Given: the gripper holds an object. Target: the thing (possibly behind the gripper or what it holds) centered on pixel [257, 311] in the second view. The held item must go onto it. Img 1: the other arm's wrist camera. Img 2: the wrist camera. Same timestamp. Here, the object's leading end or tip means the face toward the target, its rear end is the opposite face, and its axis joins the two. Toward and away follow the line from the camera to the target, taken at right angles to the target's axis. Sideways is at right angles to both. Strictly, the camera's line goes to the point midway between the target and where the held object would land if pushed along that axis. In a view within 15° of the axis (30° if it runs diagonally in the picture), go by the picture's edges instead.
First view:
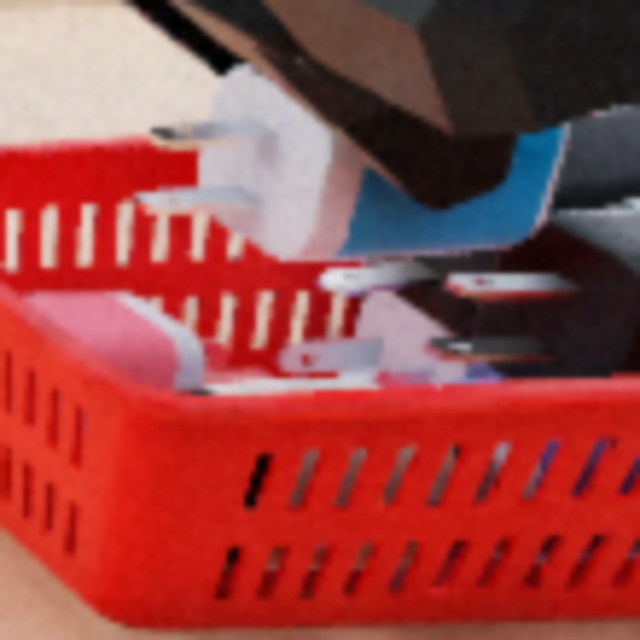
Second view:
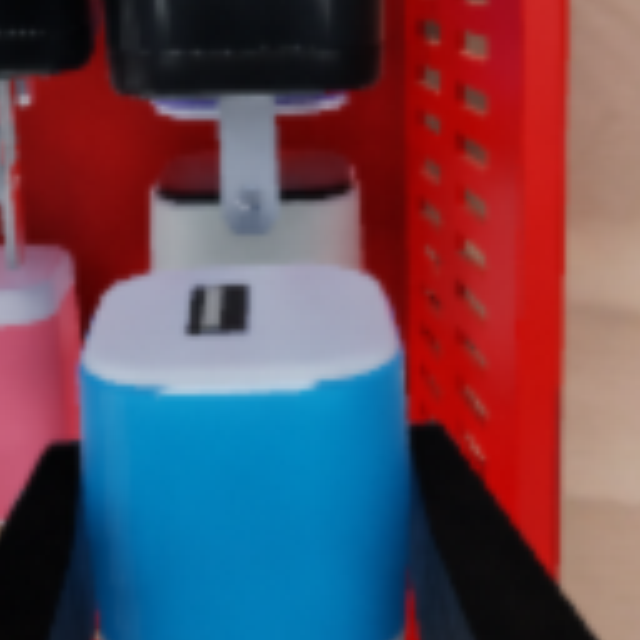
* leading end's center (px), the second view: (248, 404)
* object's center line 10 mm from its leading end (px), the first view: (366, 183)
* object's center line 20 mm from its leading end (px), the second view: (247, 493)
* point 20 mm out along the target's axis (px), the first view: (336, 304)
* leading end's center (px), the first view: (355, 235)
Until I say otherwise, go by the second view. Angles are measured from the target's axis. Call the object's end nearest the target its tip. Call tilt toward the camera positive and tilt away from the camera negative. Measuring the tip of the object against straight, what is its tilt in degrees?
+3°
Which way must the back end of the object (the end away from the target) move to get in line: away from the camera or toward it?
Toward it
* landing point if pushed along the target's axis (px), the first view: (310, 401)
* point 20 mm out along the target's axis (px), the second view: (254, 364)
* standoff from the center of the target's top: 33.4 mm
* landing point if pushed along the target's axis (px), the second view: (254, 309)
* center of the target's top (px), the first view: (309, 402)
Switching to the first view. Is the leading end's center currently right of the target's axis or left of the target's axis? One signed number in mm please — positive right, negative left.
+0.1
